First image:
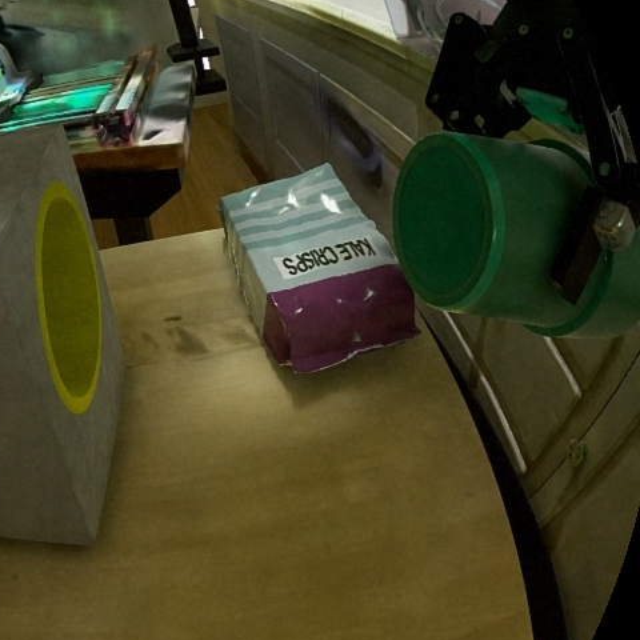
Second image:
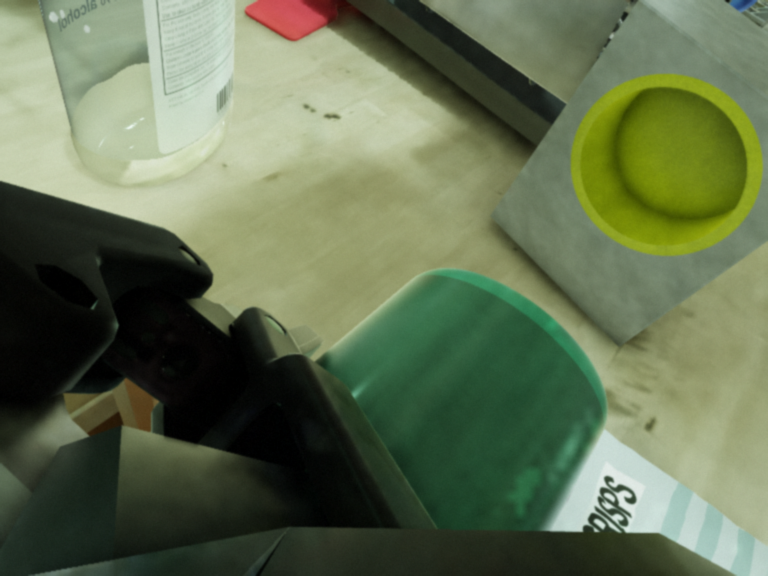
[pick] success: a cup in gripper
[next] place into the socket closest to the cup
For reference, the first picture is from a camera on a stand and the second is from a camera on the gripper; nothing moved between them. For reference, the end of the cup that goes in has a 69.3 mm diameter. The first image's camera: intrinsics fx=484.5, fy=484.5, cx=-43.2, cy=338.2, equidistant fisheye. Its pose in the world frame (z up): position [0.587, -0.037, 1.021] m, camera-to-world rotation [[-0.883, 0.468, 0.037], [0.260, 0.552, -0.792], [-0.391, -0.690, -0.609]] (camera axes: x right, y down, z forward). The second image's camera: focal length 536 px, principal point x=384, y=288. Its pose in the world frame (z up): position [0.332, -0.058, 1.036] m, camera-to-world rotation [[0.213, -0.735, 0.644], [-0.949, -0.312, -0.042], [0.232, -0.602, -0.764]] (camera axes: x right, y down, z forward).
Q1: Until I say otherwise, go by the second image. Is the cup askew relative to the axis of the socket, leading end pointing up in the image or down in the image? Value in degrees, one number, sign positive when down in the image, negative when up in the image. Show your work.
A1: Leading end at x=500, y=353
30 mm back along its center line: x=434, y=434
If it were straight, that would be at x=427, y=412
The difference has a component of 20.2 px down in the image
At about 2.55 px/mm, that's 20.2 / 2.55 = 7.9 mm
Its back end leans asin(7.9 / 30) = 15° that way, so its leading end points up in the image
Final answer: -15
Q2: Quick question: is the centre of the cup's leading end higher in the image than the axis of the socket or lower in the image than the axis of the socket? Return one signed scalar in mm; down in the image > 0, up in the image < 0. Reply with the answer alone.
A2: +2.4
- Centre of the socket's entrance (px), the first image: x=75, y=297
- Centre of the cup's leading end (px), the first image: x=437, y=220
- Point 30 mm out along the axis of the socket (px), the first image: x=160, y=289
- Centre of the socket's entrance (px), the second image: x=654, y=170
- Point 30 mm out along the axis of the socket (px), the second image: x=622, y=192
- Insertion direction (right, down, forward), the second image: [0.72, -0.42, 0.55]
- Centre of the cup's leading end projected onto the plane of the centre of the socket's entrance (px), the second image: x=702, y=191
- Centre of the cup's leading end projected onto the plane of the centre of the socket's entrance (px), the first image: x=79, y=250
